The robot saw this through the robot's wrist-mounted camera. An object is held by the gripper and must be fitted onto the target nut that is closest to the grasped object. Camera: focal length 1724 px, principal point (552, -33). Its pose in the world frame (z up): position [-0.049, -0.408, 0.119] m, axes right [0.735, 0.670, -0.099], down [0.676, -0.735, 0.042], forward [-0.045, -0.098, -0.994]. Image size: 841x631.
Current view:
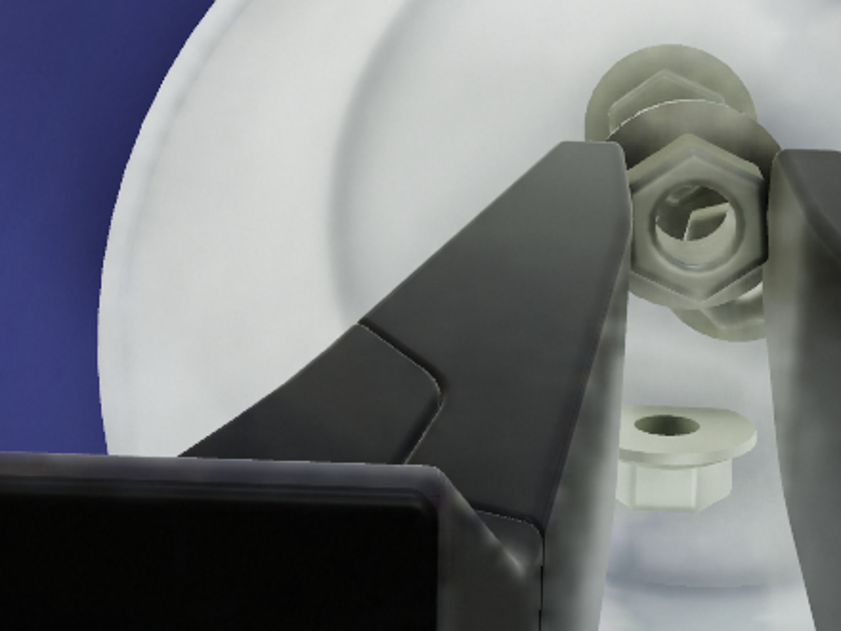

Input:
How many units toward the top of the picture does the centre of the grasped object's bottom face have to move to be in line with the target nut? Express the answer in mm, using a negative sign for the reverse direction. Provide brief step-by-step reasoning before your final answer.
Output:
Leading end at (689, 202), target nut at (669, 139)
Gap along the axis ≈ 21.1 mm
Pushed straight on, it lands at (694, 154)
Its miss has a component of 14.7 px toward the bottom of the picture
Scale that way ≈ 12.83 px/mm
Offset = 14.7 / 12.83 = 1.1 mm
Answer: 1.1
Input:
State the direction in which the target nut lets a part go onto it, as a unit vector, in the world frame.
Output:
[0.00, 0.00, -1.00]
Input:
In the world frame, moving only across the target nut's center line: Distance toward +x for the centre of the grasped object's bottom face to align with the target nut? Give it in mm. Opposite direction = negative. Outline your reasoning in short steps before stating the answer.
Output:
Move to the right ≈ -2.0 mm, along [0.74, 0.67, 0.00]
Move toward the bottom of the picture ≈ -1.1 mm, along [0.67, -0.74, 0.00]
x: -2.0 × 0.74 + -1.1 × 0.67 = -2.2 mm
Answer: -2.2
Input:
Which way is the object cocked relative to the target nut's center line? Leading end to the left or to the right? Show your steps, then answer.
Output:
Leading end at (689, 202)
10 mm back along its center line: (703, 250)
If it were straight, that would be at (685, 232)
The difference has a component of 17.2 px to the right
At about 16.84 px/mm, that's 17.2 / 16.84 = 1.0 mm
Its rear end leans asin(1.0 / 10) = 6° that way, so its leading end points to the left
Answer: left
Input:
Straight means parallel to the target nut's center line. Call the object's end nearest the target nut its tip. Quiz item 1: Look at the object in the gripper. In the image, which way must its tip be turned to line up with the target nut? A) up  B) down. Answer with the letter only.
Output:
B
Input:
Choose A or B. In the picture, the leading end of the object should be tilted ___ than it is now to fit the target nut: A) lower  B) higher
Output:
A
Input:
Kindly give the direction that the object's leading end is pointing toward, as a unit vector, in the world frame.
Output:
[-0.15, 0.01, -0.99]
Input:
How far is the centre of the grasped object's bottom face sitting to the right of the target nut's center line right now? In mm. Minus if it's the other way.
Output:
2.0
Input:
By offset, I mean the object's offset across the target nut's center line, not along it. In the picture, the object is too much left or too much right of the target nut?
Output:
Too much right
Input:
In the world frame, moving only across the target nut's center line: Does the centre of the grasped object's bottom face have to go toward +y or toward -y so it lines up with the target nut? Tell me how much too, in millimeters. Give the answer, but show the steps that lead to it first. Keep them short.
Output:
Move to the right ≈ -2.0 mm, along [0.74, 0.67, 0.00]
Move toward the bottom of the picture ≈ -1.1 mm, along [0.67, -0.74, 0.00]
y: -2.0 × 0.67 + -1.1 × -0.74 = -0.5 mm
Answer: -y, 0.5 mm
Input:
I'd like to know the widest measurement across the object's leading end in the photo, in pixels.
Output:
214 px
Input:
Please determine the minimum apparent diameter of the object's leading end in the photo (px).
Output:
205 px
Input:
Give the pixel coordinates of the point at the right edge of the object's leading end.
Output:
(796, 201)
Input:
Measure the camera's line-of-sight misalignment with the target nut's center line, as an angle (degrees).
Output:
8 deg
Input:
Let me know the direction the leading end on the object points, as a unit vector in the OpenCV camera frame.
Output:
[0.00, -0.15, 0.99]
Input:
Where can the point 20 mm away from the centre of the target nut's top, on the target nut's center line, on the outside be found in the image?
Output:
(659, 181)
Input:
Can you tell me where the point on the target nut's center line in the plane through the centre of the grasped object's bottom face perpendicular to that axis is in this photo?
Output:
(659, 184)
